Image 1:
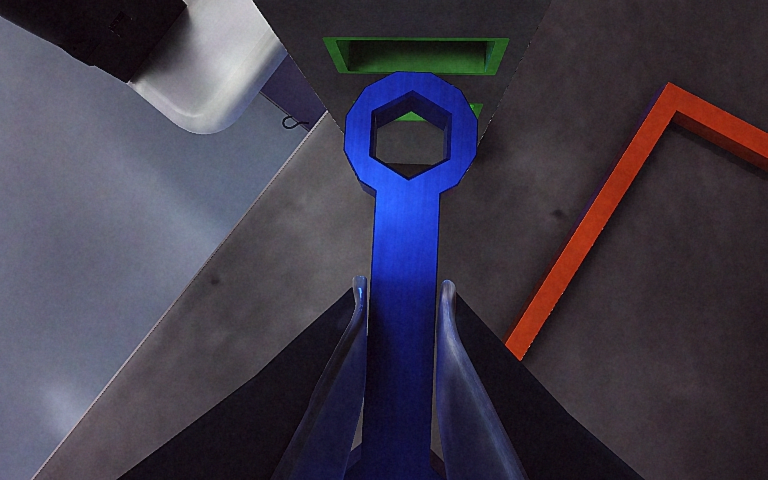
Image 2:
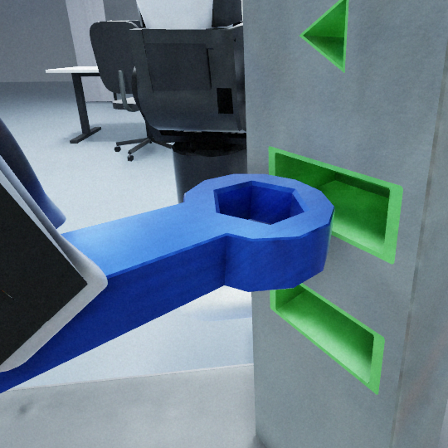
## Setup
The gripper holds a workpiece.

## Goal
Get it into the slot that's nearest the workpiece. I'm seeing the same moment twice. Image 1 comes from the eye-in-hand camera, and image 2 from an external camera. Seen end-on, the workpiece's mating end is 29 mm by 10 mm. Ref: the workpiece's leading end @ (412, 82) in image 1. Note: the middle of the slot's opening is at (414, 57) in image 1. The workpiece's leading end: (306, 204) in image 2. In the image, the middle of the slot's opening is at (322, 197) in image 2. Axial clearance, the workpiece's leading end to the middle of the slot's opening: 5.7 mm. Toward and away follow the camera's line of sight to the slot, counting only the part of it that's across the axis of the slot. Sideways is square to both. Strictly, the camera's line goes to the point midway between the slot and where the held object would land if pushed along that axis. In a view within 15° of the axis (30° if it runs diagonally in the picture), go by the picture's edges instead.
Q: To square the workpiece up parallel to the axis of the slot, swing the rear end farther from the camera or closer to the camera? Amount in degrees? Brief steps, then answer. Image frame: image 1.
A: If it were straight, the workpiece would be seen about 67° from end-on
It's seen about 63° from end-on
Its rear end leans 67 - 63 = 4° closer to the camera, so its leading end points farther from the camera
So: farther, 4°
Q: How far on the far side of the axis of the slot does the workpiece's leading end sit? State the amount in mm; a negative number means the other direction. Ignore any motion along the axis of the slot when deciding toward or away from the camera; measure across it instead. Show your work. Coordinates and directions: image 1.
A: Image 1: leading end at (412, 82), slot at (414, 57)
Image 2: leading end at (306, 204), slot at (322, 197)
Let g be the gap along the axis, d the offset away from image 1's camera, and s the offset to the right in image 1
s ≈ -0.1 mm
In image 1 it looks 5.2 mm out along the axis: 0.9 g + 0.44 d = 5.2
In image 2 it looks 0.1 mm across the axis (down is positive): 0.78 d + 0.62 s = 0.1
Solving: g = 5.7 mm, d = 0.2 mm
So: 0.2
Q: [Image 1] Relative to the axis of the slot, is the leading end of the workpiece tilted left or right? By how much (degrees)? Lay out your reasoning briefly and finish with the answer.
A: Leading end at (412, 82)
50 mm back along its center line: (402, 298)
If it were straight, that would be at (400, 297)
The difference has a component of 1.8 px right
At about 4.44 px/mm, that's 1.8 / 4.44 = 0.4 mm
Its rear end leans asin(0.4 / 50) = 0° that way
So: 0°
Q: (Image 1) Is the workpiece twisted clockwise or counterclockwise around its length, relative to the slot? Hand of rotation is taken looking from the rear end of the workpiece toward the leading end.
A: clockwise
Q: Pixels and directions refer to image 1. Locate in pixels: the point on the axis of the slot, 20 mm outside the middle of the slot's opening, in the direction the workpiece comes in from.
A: (409, 142)
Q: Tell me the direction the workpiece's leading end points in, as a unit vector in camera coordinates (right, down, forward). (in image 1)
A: [0.05, -0.99, 0.09]
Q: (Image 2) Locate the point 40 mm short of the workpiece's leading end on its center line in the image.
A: (127, 268)
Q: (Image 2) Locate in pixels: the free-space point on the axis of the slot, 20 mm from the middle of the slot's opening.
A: (258, 225)
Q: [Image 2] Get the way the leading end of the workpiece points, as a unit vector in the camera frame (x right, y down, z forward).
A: [0.72, -0.14, 0.68]
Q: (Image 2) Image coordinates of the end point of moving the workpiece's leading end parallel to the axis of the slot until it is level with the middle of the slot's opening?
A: (322, 197)
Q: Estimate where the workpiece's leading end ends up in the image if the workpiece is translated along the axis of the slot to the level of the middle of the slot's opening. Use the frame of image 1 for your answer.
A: (414, 58)
